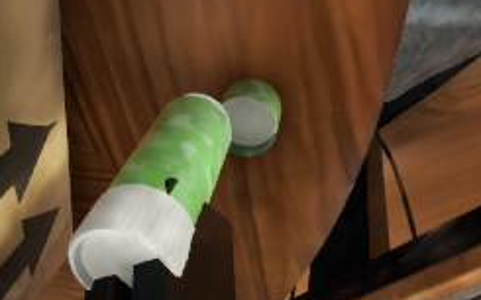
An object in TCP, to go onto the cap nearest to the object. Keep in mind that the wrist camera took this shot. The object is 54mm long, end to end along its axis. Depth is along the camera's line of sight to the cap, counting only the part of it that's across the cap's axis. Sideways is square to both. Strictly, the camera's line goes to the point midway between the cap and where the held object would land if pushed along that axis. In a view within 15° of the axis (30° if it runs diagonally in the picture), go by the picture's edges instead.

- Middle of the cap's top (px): (246, 119)
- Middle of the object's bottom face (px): (199, 122)
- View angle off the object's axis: 29 degrees
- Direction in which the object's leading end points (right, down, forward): [0.22, -0.62, 0.75]
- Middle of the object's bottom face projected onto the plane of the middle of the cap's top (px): (214, 93)
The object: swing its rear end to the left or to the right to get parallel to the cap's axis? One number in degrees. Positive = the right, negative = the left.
-1
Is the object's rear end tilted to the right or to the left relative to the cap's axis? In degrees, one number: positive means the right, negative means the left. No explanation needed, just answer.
1
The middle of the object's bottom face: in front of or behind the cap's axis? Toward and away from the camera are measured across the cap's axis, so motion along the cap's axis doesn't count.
In front
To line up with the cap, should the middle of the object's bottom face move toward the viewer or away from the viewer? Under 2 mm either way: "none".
Away
